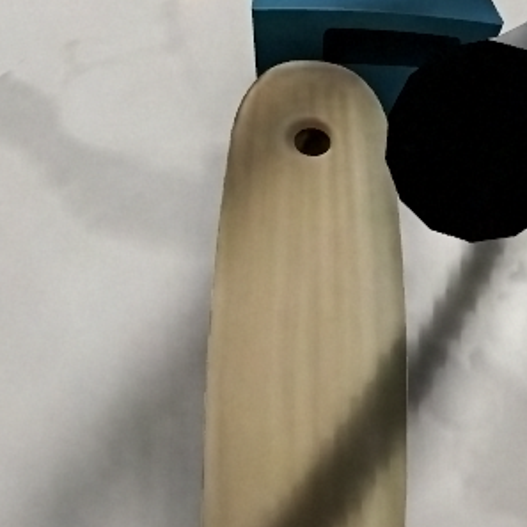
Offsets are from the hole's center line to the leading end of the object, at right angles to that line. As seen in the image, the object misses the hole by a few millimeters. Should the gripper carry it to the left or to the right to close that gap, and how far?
To the right, 16.6 mm

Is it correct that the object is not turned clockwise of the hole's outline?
No

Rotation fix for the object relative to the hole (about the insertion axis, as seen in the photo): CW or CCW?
CCW

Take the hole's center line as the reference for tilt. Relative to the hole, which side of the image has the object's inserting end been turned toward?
Right

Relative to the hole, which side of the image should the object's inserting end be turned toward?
Left

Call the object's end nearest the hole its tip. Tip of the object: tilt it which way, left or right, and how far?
3° to the left
